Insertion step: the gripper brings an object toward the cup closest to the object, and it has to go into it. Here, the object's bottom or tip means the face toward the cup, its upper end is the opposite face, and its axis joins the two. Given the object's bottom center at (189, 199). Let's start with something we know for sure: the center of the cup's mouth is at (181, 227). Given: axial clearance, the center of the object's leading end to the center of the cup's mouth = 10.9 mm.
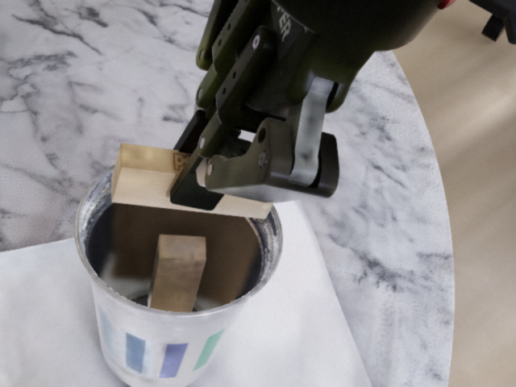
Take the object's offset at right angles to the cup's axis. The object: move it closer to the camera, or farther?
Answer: Closer

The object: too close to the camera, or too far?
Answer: Too far

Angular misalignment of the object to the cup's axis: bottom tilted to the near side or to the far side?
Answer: near side

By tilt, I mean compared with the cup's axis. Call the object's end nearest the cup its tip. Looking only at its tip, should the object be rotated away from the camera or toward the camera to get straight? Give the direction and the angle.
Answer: Away from the camera, 3°

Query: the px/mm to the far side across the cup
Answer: 1.7

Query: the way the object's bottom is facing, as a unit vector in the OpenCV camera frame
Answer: [-0.31, 0.62, 0.73]

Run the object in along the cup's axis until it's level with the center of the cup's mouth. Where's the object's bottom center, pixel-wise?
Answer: (186, 212)

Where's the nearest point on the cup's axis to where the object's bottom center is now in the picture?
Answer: (184, 214)
